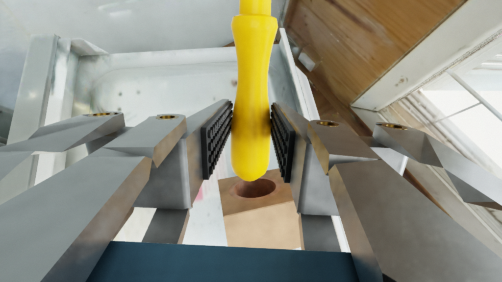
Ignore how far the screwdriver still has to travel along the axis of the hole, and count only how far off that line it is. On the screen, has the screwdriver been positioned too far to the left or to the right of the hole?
It has been positioned too far to the left.

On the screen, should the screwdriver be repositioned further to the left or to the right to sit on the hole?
It should be repositioned further to the right.

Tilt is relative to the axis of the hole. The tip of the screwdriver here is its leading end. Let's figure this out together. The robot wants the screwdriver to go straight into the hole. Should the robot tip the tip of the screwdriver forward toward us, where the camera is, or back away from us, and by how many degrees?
Forward toward us, 15 degrees.

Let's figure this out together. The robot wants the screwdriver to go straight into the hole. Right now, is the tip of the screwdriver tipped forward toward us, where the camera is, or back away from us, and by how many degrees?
Back away from us, 15 degrees.

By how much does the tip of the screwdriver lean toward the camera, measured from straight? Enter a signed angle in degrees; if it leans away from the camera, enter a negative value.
-15°

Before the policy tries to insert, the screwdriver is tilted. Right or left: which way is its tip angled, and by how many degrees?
Left, 6 degrees

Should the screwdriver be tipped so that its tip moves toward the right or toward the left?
Its tip should move toward the right.
